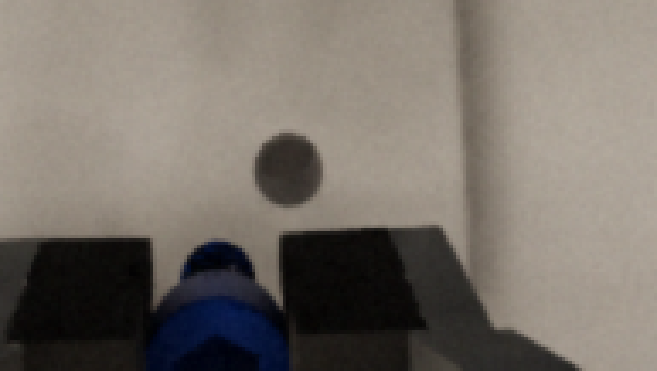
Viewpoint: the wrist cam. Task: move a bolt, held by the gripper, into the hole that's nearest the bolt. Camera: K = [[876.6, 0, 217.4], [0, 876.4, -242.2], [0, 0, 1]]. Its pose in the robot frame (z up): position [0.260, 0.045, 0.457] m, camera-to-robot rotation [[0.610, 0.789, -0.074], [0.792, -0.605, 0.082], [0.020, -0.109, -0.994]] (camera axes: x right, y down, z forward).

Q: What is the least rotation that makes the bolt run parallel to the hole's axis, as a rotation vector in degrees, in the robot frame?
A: [5, 8, 0]
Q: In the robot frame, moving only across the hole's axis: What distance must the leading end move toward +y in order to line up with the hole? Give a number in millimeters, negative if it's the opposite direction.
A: 11.0
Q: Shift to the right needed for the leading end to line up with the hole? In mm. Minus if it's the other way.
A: 10.4
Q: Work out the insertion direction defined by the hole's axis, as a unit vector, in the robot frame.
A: [0.00, 0.00, -1.00]
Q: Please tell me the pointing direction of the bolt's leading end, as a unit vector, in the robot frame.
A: [0.14, -0.08, -0.99]
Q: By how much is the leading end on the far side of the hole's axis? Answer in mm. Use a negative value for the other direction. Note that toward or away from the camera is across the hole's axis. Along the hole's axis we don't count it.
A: 4.0
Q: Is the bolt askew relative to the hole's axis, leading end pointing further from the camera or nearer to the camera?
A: further
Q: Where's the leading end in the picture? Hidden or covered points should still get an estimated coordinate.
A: (217, 280)
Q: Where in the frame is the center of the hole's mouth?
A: (288, 169)
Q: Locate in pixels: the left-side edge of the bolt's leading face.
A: (180, 287)
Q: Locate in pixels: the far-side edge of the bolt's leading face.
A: (223, 323)
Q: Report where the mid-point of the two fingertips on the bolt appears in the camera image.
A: (217, 301)
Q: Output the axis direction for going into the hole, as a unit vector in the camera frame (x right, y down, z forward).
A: [-0.02, 0.11, 0.99]
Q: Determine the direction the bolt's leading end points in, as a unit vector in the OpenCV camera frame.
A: [0.00, 0.27, 0.96]
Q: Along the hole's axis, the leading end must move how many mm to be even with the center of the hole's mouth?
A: 17.6 mm
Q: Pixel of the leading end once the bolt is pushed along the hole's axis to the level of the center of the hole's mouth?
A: (215, 214)
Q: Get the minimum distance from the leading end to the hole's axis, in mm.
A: 11.1
